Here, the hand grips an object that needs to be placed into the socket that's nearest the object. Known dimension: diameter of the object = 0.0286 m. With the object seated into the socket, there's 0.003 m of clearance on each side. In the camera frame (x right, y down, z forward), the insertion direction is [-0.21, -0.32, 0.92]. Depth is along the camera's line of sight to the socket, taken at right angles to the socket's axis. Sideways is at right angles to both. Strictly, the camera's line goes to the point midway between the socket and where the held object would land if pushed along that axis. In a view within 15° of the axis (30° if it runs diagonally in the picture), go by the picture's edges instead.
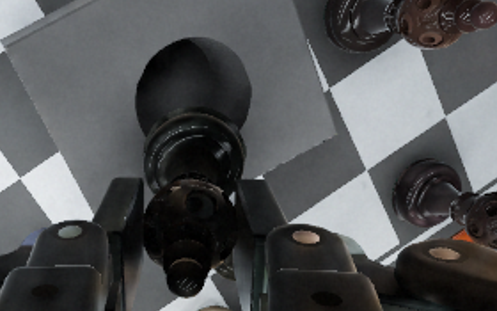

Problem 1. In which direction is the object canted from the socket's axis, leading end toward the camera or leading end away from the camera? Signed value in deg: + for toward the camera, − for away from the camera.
-12
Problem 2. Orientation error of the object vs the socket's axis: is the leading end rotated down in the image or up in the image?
Up
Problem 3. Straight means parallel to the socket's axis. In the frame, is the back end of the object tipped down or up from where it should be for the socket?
down
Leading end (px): (193, 155)
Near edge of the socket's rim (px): (142, 71)
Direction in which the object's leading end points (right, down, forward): [0.11, -0.47, 0.88]
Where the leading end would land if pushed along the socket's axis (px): (186, 150)
